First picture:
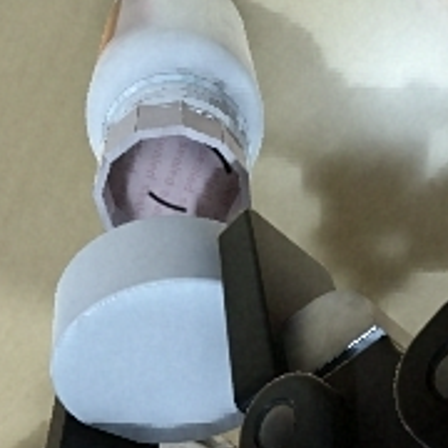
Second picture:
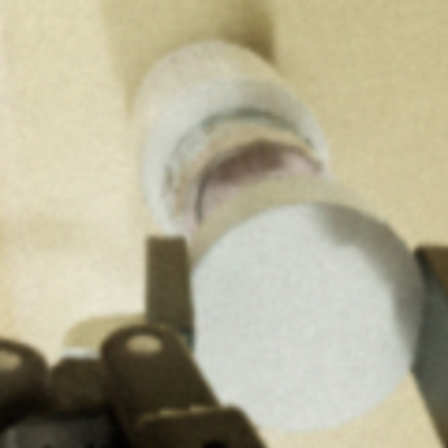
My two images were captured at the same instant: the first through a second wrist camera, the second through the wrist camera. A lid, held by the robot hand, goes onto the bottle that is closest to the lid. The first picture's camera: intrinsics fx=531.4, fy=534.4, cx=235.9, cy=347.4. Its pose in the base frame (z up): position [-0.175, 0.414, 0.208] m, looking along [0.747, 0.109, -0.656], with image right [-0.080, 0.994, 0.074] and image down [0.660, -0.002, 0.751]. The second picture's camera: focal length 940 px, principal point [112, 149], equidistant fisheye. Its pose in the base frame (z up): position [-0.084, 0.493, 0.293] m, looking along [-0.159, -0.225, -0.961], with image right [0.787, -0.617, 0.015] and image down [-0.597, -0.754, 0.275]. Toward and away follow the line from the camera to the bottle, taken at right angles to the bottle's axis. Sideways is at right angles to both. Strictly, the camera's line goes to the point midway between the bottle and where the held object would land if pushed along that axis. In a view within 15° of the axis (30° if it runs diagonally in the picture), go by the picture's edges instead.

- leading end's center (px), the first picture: [172, 310]
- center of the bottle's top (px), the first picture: [174, 202]
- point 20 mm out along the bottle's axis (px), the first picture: [174, 255]
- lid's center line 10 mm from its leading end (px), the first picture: [177, 348]
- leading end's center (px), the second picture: [294, 288]
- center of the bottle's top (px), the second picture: [261, 220]
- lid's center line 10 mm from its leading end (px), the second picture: [301, 308]
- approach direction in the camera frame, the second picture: [-0.01, -0.27, 0.96]
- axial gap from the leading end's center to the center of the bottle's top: 37.1 mm
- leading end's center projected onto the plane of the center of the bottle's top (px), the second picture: [262, 221]
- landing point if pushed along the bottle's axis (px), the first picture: [173, 202]
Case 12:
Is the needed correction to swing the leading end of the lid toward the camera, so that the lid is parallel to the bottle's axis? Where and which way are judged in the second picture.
yes
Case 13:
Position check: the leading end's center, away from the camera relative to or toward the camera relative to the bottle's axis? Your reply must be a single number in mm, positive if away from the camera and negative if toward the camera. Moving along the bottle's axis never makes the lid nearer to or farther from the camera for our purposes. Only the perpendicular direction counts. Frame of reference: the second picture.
+0.2
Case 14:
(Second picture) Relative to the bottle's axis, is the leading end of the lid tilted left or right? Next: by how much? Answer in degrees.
right, 2°
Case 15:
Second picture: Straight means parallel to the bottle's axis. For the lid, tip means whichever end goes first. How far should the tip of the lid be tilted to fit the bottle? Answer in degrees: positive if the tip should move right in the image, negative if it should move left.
-2°
